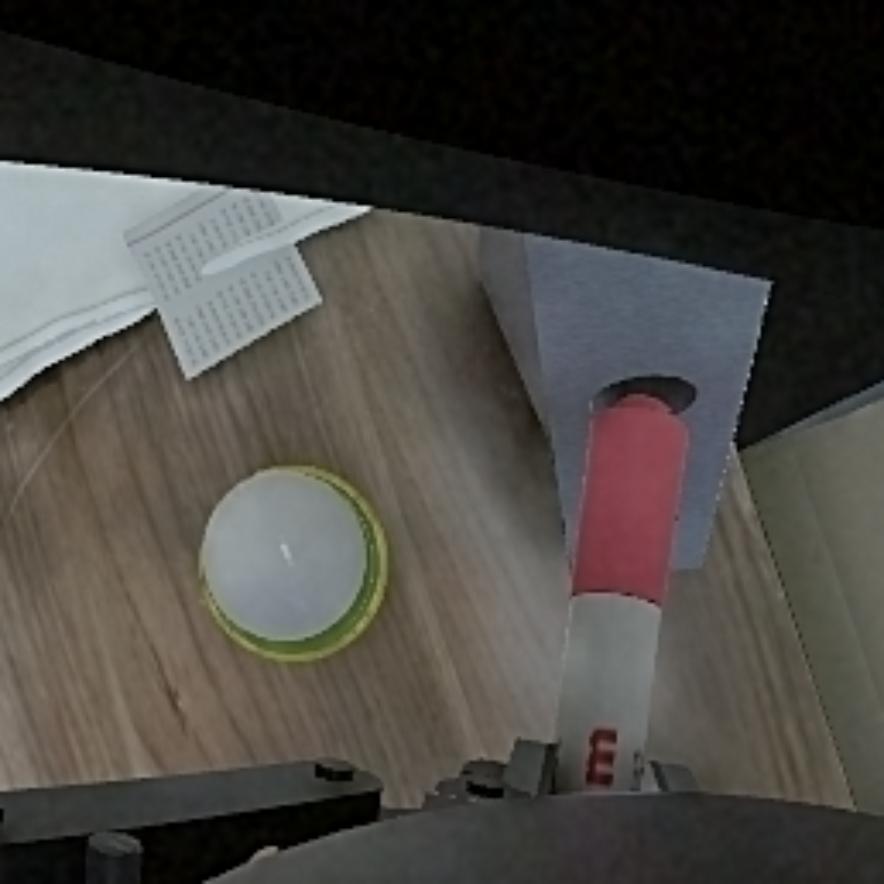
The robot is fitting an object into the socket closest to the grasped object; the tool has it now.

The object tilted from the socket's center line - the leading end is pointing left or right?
right

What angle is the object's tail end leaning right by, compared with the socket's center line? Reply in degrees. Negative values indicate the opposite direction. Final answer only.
-14.1

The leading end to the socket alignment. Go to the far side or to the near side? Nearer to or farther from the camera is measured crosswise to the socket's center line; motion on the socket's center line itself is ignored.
far side

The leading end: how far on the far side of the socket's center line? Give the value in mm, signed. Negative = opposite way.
-4.3

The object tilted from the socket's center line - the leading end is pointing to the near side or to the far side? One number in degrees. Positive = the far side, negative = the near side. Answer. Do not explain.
0.9

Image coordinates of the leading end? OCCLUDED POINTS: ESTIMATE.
(643, 405)

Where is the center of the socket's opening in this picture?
(643, 400)

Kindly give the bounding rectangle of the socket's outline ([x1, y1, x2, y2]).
[589, 375, 697, 424]

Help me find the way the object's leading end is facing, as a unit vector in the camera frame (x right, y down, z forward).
[0.11, -0.93, 0.34]

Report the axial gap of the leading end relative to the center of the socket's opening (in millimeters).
3.1

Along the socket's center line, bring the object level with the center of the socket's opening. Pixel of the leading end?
(641, 390)
